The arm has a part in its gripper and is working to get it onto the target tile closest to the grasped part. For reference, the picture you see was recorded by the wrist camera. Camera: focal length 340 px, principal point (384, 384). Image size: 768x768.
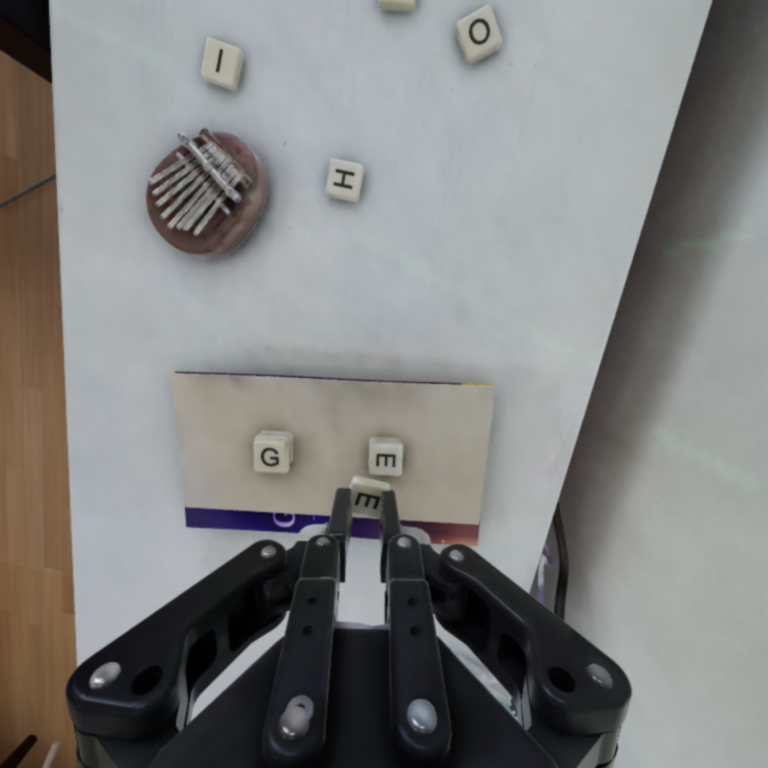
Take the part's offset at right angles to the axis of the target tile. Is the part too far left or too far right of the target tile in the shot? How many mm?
Left, 7.4 mm
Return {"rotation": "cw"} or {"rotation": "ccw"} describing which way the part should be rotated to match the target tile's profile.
{"rotation": "ccw"}
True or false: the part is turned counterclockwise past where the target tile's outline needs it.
False
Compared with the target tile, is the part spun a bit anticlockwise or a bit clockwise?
clockwise
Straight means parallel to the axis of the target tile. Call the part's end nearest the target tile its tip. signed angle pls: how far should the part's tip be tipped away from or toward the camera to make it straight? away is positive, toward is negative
+9°
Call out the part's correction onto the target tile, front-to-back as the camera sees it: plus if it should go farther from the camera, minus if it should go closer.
-6.8 mm
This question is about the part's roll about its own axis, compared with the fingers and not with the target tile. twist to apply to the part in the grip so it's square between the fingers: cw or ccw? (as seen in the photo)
ccw
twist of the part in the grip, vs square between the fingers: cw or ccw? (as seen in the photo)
cw
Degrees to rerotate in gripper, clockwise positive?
-13°
